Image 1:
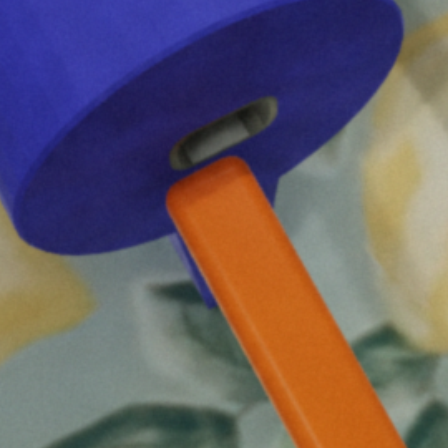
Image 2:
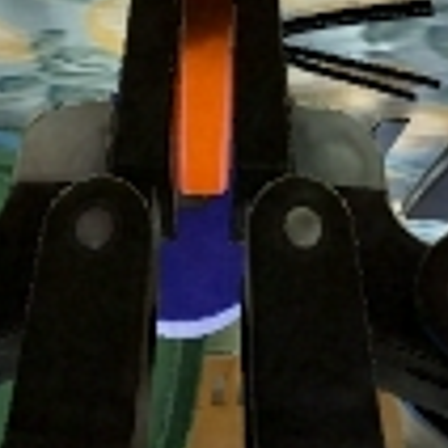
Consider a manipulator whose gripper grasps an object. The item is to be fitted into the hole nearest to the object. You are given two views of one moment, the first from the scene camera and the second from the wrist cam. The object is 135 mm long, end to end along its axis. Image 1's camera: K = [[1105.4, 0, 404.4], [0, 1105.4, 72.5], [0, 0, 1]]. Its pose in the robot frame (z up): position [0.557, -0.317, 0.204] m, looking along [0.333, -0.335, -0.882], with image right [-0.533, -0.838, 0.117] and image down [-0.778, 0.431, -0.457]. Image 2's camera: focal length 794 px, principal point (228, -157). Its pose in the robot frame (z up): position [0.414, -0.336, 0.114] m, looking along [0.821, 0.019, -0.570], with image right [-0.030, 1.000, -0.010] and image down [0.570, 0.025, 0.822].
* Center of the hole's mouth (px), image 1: (224, 133)
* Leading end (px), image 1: (199, 171)
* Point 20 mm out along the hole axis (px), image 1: (304, 266)
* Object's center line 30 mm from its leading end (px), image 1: (318, 388)
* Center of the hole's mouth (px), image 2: (180, 185)
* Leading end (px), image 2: (203, 182)
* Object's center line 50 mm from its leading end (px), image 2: (205, 75)
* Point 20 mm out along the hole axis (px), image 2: (178, 164)
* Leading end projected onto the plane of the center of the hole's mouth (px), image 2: (203, 185)
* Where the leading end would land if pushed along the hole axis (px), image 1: (187, 152)

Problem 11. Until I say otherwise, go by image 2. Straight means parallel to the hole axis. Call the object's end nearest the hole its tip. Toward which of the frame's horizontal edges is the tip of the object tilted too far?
Toward the bottom edge

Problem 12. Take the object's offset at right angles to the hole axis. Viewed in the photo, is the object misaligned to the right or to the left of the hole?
Right

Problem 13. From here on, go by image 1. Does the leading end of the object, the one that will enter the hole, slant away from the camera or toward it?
toward

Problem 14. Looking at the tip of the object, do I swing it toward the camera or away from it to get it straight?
Away
